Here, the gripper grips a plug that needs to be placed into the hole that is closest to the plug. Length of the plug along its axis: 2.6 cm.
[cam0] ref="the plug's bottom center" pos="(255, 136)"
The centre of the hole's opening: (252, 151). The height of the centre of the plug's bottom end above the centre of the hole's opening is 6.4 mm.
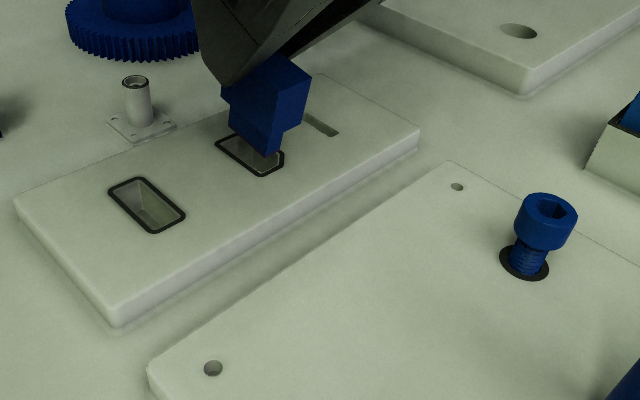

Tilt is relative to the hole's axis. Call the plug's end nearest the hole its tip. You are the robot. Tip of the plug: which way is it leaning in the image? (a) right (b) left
b
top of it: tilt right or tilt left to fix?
left
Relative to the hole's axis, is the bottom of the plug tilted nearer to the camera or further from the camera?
further
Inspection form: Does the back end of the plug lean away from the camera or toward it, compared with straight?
The back end leans 8° toward the camera.
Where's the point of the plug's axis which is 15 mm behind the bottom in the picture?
(262, 96)
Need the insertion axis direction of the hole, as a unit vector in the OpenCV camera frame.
[-0.09, 0.75, 0.65]
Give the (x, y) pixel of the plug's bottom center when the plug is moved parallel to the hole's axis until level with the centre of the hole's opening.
(255, 154)
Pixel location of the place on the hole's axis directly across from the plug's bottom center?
(252, 134)
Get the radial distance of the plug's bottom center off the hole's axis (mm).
1.7
